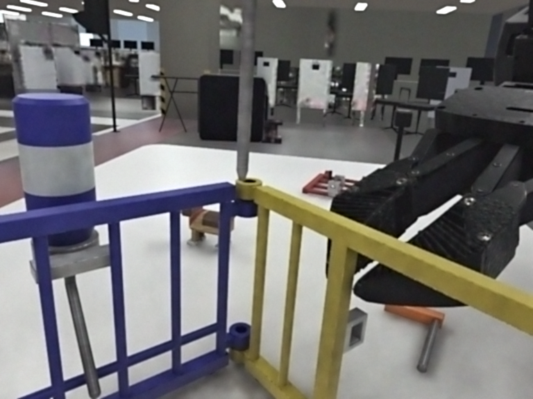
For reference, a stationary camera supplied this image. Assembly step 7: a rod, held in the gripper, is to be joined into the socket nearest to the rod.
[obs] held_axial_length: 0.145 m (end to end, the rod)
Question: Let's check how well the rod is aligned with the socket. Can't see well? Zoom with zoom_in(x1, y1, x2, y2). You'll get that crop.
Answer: zoom_in(190, 110, 290, 210)
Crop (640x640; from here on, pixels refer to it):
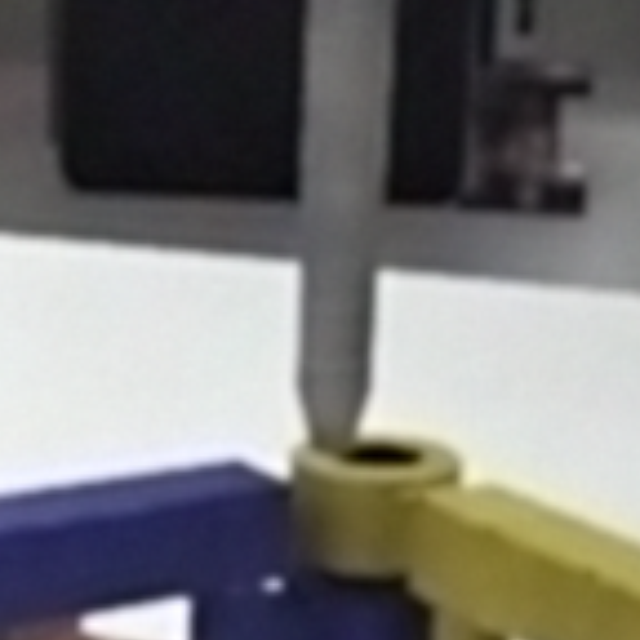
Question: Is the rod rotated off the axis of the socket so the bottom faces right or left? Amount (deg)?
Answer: left, 0.1 deg
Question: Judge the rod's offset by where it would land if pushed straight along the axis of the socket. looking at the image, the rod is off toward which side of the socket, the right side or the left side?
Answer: the left side
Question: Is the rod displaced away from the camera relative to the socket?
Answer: No
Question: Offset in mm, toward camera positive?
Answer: 5.5 mm
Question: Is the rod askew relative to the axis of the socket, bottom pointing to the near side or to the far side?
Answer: far side
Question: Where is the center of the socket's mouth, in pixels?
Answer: [376, 454]
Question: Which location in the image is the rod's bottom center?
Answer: [331, 448]
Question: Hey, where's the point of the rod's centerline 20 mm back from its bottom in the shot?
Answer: [342, 199]
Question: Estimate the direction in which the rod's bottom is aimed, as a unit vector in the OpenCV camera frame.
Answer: [-0.07, 0.90, 0.42]
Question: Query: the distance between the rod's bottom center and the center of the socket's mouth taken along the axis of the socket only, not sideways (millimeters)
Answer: 1.9 mm
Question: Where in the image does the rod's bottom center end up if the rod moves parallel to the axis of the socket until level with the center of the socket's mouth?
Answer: [330, 471]
